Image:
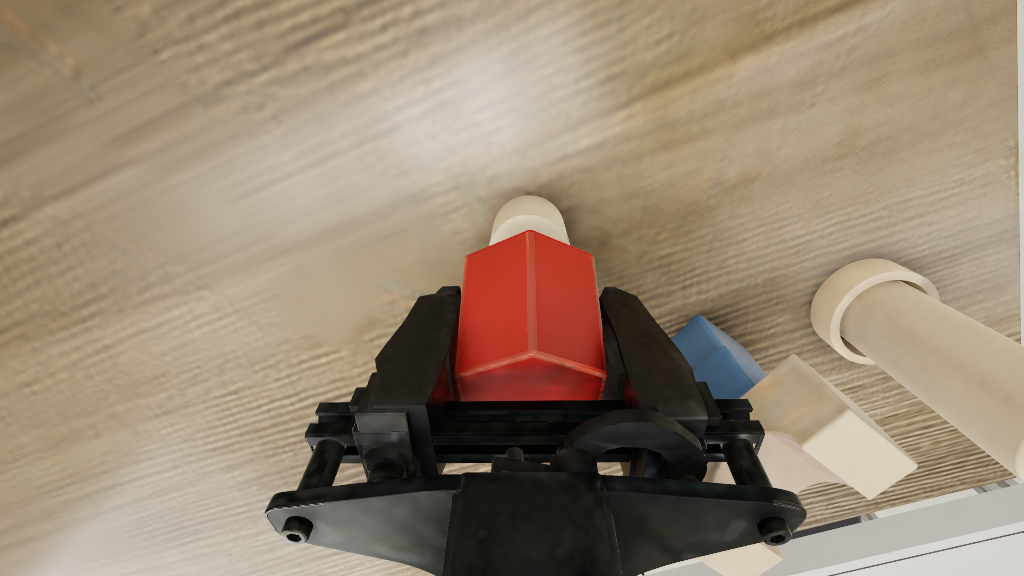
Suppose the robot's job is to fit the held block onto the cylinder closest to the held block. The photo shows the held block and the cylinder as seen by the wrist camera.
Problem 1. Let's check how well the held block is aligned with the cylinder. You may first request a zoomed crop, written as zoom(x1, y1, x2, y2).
zoom(350, 190, 640, 480)
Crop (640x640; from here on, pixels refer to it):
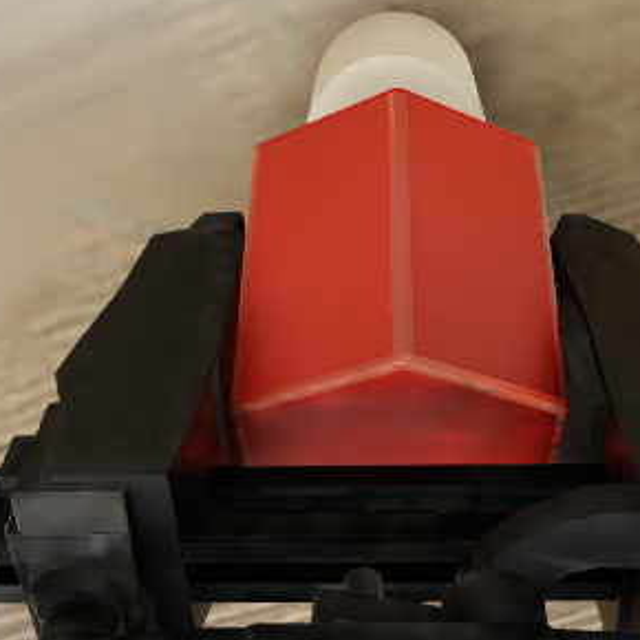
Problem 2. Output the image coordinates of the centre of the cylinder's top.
(396, 142)
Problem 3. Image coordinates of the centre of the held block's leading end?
(395, 191)
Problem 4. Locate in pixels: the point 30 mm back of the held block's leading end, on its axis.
(398, 380)
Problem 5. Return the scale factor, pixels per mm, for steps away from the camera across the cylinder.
6.1
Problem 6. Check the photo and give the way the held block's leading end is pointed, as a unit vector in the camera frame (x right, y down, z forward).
[0.01, -0.80, 0.59]
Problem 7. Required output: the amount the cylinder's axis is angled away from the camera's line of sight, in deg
19°
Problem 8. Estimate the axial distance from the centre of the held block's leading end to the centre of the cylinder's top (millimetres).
16.6 mm
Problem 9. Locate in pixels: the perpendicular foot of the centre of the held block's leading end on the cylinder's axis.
(396, 181)
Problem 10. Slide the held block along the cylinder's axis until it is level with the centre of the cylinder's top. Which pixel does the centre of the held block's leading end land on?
(394, 152)
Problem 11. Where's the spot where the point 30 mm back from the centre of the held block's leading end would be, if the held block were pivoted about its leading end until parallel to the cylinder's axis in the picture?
(397, 286)
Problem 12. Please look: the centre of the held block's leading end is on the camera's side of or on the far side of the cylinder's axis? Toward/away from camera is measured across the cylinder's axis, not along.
Far side
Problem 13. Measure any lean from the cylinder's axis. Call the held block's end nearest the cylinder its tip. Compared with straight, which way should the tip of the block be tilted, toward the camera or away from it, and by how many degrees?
Away from the camera, 31°
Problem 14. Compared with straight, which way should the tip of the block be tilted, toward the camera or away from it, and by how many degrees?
Away from the camera, 31°
